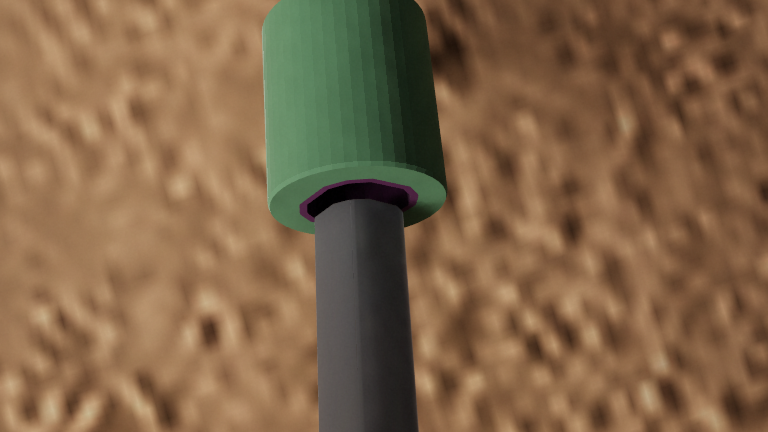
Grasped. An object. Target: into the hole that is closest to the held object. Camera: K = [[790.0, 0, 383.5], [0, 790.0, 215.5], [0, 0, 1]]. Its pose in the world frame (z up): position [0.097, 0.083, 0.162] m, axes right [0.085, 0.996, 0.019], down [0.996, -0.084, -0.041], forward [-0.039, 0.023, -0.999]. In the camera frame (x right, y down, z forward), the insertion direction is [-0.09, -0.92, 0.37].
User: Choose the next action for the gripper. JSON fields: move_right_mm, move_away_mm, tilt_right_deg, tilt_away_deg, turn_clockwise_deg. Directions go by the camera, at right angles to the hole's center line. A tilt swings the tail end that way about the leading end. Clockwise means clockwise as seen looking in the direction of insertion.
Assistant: {"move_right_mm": 0.2, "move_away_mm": -3.1, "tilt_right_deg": 2, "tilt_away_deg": 3, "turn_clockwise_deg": 0}
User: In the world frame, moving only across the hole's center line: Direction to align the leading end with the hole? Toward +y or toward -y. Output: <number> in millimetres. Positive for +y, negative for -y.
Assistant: 0.2
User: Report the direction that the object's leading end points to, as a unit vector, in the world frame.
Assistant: [-0.92, 0.03, -0.38]
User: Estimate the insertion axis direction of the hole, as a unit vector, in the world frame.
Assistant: [-0.94, 0.00, -0.34]
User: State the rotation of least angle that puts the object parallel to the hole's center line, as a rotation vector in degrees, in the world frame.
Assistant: [-1, 3, 2]
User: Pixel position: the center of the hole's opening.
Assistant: [358, 204]
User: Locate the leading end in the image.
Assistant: [358, 218]
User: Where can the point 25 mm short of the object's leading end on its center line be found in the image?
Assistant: [366, 398]
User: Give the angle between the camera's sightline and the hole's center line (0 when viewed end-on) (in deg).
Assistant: 67.0 degrees
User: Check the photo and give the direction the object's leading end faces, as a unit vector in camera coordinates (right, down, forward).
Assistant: [-0.06, -0.91, 0.42]
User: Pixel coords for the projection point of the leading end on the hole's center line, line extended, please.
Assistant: [358, 210]
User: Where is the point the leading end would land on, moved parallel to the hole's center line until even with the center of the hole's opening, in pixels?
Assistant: [358, 213]
